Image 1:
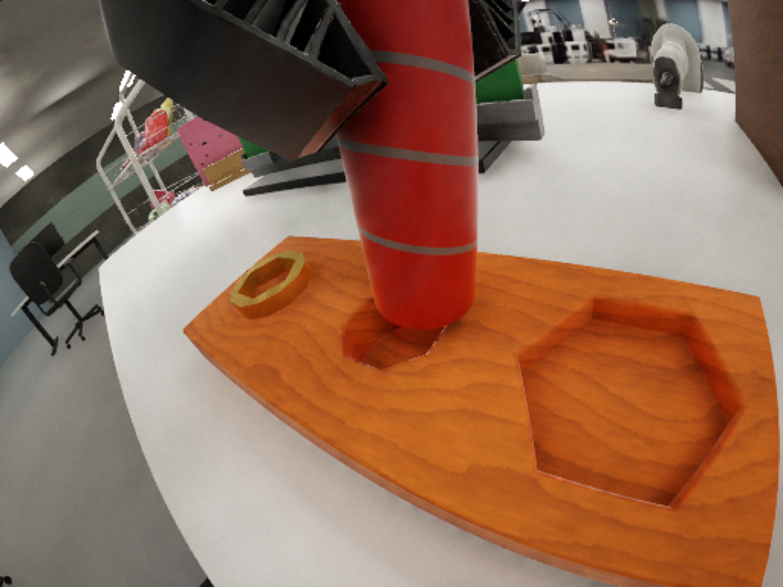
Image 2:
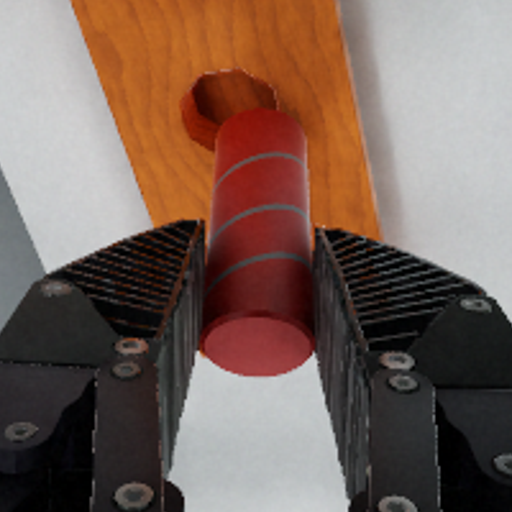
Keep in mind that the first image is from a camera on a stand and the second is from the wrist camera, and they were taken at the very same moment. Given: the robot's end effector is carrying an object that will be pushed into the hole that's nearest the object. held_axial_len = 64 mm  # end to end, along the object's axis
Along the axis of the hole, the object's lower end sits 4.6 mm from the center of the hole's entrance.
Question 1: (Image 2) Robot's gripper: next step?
Swing the object's back end 5 degrees left and 10 degrees closer to the camera, pivoting on its leading end. Move the object 9.3 mm left and 3.3 mm closer to the camera. Then slide it straight in.
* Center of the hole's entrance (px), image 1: (392, 322)
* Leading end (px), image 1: (425, 293)
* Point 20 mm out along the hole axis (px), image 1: (363, 256)
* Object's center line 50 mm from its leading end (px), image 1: (398, 69)
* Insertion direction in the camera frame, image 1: [0.31, 0.75, 0.59]
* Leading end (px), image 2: (261, 140)
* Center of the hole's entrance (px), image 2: (230, 115)
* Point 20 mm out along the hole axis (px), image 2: (221, 154)
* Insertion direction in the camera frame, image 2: [0.11, -0.51, 0.85]
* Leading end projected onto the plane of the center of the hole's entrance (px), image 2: (262, 131)
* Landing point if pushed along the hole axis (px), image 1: (429, 307)
